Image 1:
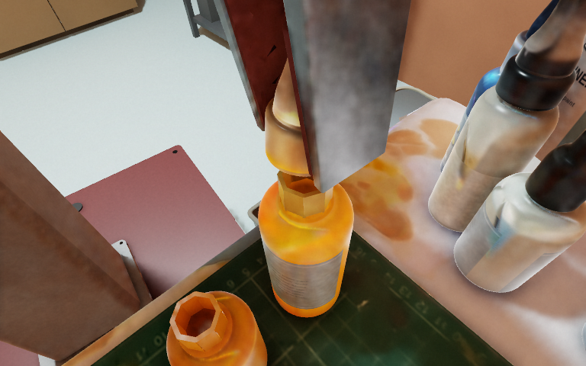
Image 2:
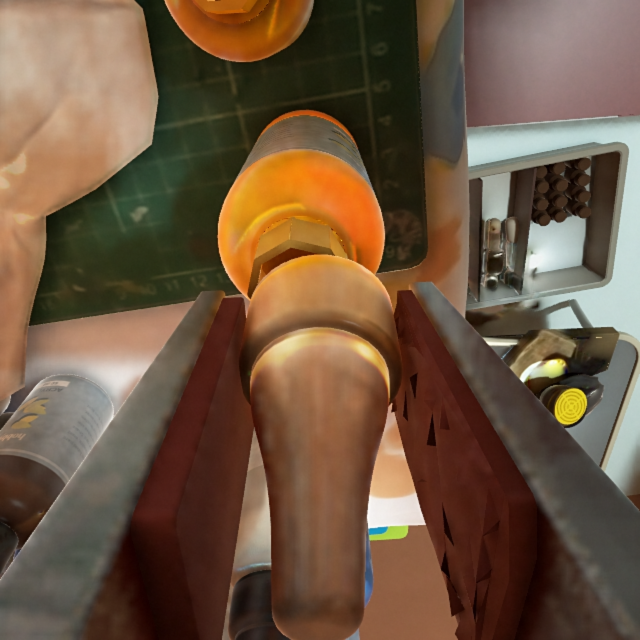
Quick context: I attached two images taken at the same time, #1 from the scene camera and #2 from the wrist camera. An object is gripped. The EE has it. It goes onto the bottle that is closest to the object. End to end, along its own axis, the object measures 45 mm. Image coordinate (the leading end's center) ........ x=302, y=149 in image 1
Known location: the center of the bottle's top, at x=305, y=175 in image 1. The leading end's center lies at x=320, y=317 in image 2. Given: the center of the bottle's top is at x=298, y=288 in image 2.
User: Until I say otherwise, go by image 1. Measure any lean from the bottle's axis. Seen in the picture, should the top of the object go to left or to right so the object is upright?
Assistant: left
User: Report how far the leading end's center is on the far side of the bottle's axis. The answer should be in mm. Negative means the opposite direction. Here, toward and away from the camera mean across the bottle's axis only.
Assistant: 4
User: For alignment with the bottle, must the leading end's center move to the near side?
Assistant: Yes
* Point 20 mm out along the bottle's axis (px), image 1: x=304, y=125
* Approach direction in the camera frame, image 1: [0.04, 0.64, 0.77]
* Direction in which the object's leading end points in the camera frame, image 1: [-0.03, 0.66, 0.75]
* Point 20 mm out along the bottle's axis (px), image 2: x=294, y=355
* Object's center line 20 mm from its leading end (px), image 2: x=319, y=409
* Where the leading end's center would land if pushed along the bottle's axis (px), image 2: x=320, y=295
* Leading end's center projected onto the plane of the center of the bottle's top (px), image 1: x=303, y=165
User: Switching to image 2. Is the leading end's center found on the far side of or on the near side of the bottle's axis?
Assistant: Far side
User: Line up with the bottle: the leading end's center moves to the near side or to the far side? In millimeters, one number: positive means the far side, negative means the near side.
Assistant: -1
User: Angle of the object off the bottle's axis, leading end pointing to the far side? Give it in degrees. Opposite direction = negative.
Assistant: -4
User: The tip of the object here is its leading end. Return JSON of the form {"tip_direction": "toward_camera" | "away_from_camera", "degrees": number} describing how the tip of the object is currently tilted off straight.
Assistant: {"tip_direction": "toward_camera", "degrees": 4}
